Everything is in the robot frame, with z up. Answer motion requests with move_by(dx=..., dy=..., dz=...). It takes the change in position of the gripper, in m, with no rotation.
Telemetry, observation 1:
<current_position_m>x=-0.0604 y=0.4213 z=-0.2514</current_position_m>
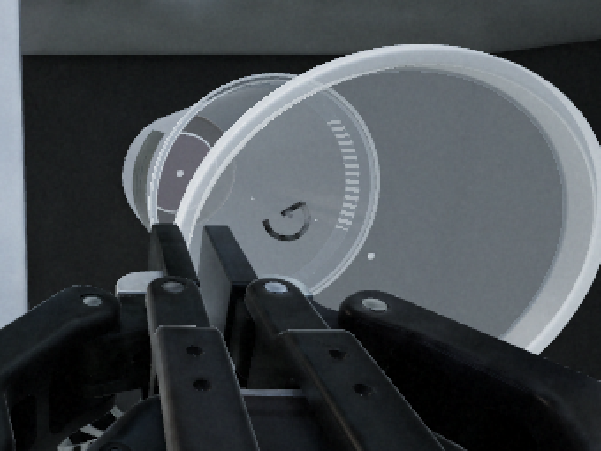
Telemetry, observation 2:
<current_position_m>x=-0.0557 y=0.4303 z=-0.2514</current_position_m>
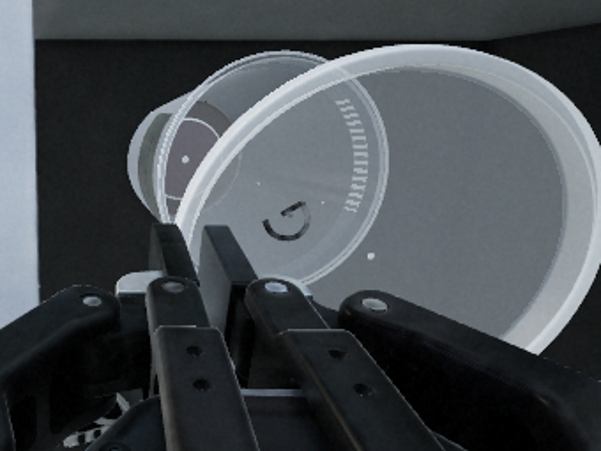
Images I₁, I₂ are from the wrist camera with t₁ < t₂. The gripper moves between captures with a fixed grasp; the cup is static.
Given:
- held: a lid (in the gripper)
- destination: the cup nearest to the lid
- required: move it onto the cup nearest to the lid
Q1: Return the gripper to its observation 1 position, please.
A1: move_by(dx=-0.0047, dy=-0.0090, dz=0.0000)
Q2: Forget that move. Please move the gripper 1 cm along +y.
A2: move_by(dx=0.0000, dy=0.0100, dz=0.0000)
